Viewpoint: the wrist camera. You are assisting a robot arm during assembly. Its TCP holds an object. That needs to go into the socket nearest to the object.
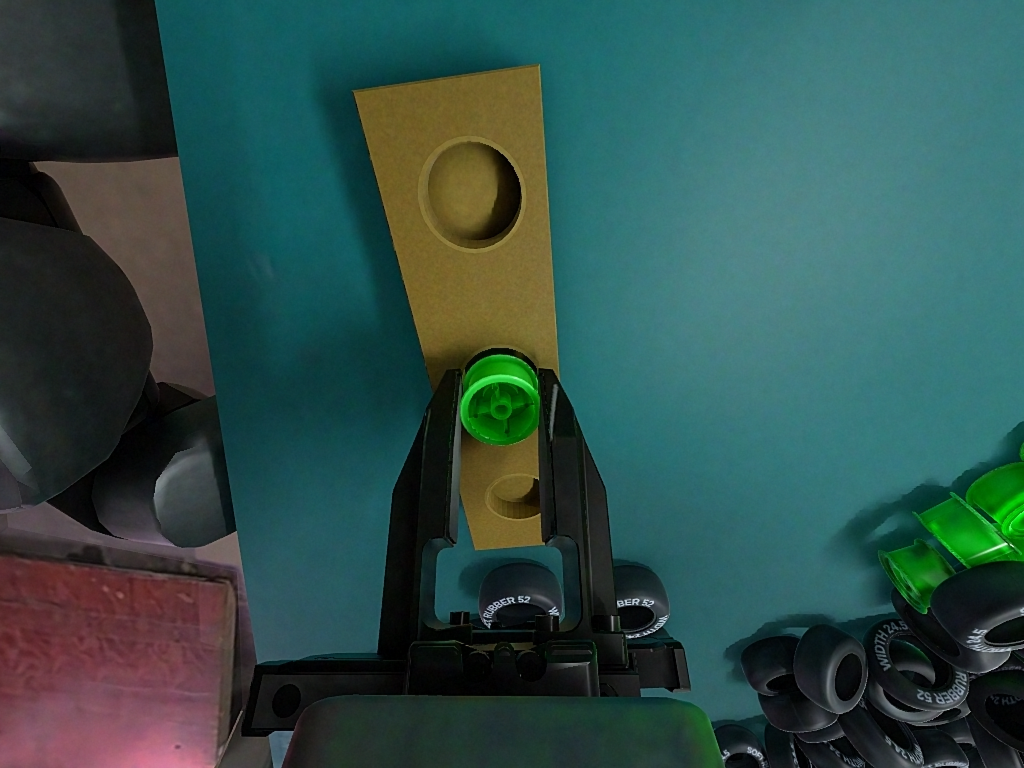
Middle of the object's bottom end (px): (500, 388)
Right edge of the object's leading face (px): (538, 388)
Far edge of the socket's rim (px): (500, 412)
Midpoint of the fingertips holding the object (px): (501, 372)
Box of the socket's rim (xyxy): [462, 347, 539, 412]
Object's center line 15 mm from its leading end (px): (501, 410)
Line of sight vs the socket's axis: 33°
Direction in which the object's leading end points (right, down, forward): [-0.03, -0.47, 0.88]
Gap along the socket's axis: 1.4 mm
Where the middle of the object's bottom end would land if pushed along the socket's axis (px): (500, 386)

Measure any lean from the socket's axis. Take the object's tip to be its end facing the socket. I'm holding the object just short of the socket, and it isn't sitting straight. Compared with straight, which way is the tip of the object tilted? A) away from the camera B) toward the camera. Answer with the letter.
A

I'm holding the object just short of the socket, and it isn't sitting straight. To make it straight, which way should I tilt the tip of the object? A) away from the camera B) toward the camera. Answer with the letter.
B

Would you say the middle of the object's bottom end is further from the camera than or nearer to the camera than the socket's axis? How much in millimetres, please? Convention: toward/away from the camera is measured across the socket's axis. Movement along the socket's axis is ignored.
Further, 1.9 mm

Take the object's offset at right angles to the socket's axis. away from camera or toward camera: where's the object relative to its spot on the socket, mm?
away from camera, 1.9 mm
